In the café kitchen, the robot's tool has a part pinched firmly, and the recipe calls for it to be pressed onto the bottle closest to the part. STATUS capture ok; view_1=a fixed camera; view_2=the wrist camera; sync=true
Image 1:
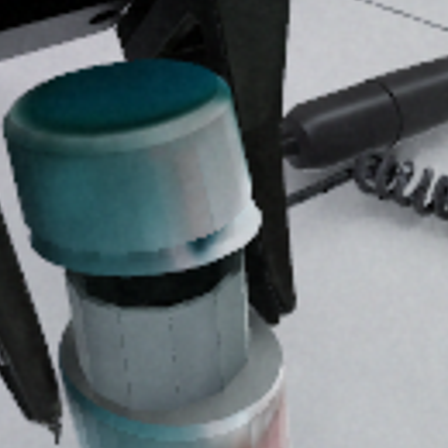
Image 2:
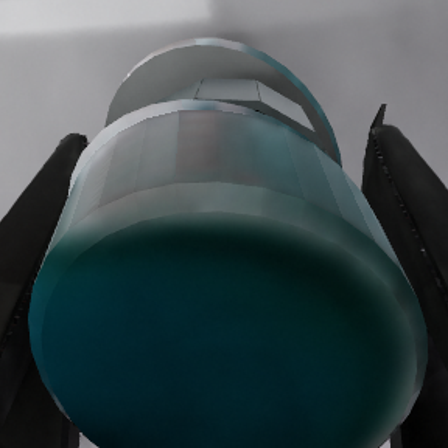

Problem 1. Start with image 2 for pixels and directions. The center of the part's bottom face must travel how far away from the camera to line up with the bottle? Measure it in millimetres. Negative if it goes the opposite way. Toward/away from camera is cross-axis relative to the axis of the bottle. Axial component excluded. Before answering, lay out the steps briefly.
Image 2: leading end at [220, 258], bottle at [224, 213]
Image 1: leading end at [143, 222], bottle at [154, 256]
Let g be the gap along the axis, d the offset away from image 2's camera, and s the offset to the right in image 2
s ≈ -0.1 mm
In image 2 it looks 5.8 mm out along the axis: 0.33 g + 0.94 d = 5.8
In image 1 it looks 6.0 mm out along the axis: 0.81 g + 0.55 d - 0.17 s = 6.0
Solving: g = 4.2 mm, d = 4.7 mm
Answer: -4.7
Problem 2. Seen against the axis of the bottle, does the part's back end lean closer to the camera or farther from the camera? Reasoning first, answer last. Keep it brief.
If it were straight, the part would be seen about 23° from end-on
It's seen about 33° from end-on
Its back end leans 33 - 23 = 10° farther from the camera, so its leading end points closer to the camera
Answer: farther
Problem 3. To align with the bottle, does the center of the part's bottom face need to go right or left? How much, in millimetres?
right, 0.1 mm
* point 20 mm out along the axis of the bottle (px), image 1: [143, 154]
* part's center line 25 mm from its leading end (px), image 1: [120, 84]
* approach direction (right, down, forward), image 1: [0.07, 0.89, 0.44]
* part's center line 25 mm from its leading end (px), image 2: [208, 398]
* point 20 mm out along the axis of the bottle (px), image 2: [219, 277]
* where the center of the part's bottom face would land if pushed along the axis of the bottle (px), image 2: [221, 246]
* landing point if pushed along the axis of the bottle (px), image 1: [145, 242]
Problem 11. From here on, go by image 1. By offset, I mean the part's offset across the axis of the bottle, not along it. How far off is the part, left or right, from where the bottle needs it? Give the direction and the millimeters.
1.3 mm left
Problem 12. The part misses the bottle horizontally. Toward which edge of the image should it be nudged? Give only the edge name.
right
